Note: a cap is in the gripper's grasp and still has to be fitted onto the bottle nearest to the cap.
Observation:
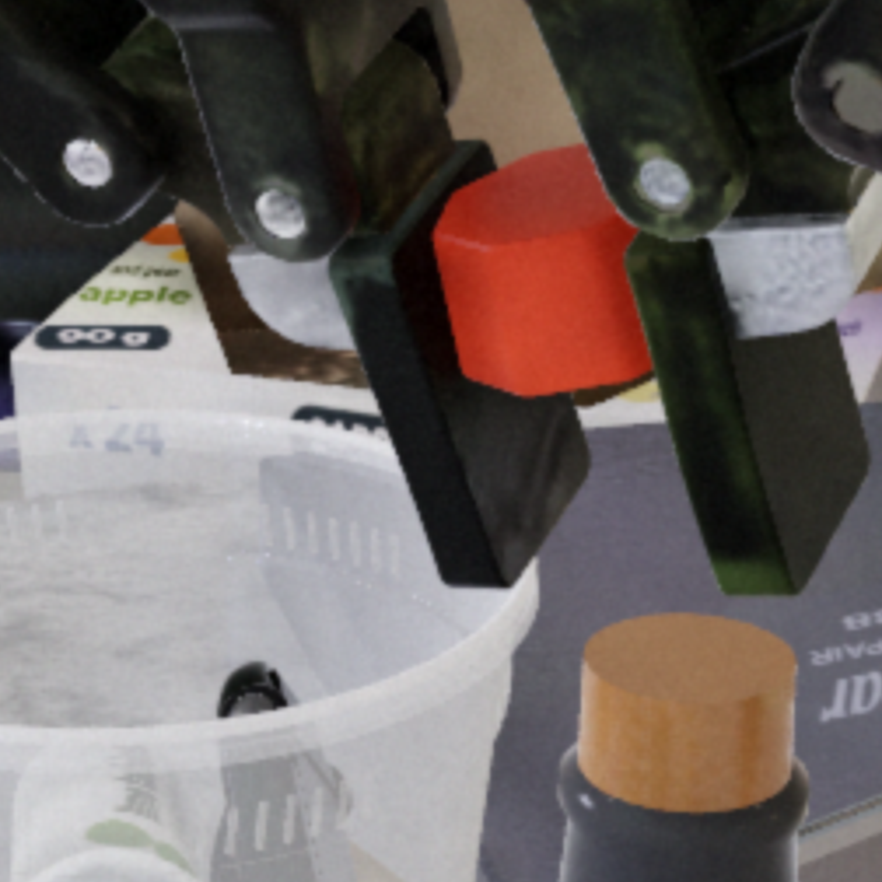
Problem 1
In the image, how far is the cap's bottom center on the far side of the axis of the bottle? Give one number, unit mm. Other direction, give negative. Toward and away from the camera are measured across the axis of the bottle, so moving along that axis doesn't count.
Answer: -6.5
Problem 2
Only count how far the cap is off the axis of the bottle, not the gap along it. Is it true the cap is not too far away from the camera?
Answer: Yes
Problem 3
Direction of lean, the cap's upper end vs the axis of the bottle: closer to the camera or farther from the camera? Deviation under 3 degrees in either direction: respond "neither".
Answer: Closer
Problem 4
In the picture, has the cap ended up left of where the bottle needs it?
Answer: Yes
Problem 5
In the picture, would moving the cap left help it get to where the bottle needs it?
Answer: No
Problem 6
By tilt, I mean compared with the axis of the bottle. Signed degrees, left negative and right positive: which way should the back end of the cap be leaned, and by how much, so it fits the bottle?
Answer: +15°
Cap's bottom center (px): (595, 333)
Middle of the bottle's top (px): (689, 656)
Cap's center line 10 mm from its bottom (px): (570, 232)
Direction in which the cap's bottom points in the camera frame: [0.30, 0.85, 0.43]
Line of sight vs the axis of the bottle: 65 degrees
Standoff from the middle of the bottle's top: 34.6 mm
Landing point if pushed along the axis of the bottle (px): (582, 681)
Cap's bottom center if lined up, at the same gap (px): (707, 312)
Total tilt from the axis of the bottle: 16 degrees
